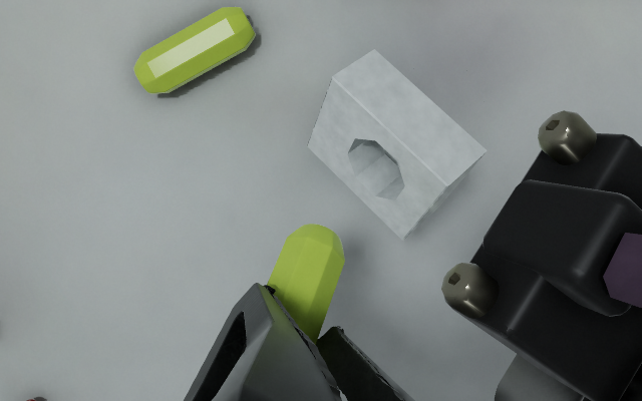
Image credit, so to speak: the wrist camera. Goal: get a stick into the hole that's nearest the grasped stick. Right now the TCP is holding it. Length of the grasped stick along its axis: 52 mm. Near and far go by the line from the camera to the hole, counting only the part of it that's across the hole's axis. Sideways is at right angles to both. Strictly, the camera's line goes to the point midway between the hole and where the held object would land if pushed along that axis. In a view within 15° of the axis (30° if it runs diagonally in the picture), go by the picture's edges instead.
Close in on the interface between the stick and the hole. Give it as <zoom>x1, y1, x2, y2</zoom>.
<zoom>230, 90, 530, 390</zoom>
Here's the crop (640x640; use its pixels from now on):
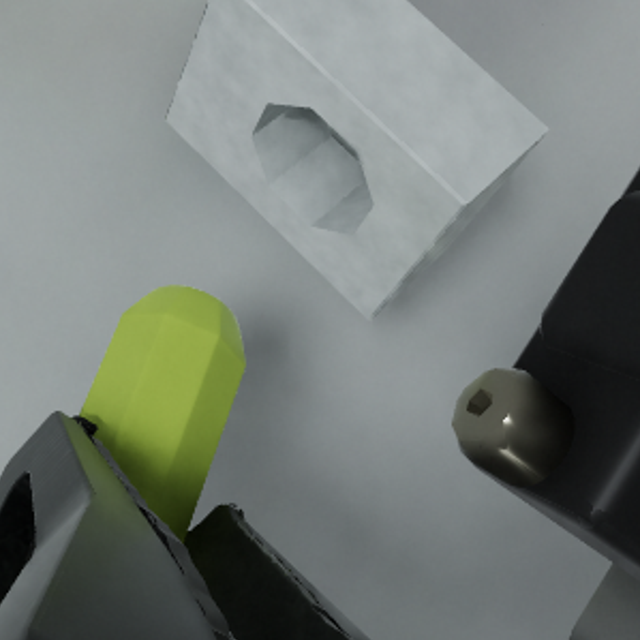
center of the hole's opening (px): (310, 169)
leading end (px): (194, 309)
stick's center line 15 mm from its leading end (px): (159, 399)
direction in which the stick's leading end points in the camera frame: [0.32, -0.79, 0.52]
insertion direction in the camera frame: [0.69, -0.54, 0.48]
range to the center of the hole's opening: 19.4 cm
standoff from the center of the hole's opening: 32.1 mm
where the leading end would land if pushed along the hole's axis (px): (335, 192)
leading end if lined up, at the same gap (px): (168, 284)
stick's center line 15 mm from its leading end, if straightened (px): (119, 371)
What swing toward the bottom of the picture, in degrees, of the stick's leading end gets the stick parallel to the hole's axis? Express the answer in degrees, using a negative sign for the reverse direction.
25.2
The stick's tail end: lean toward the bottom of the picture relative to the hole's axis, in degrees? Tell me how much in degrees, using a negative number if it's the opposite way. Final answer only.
25.2
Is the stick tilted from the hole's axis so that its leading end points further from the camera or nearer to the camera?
further
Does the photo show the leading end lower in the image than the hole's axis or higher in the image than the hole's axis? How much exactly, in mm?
5.3 mm lower
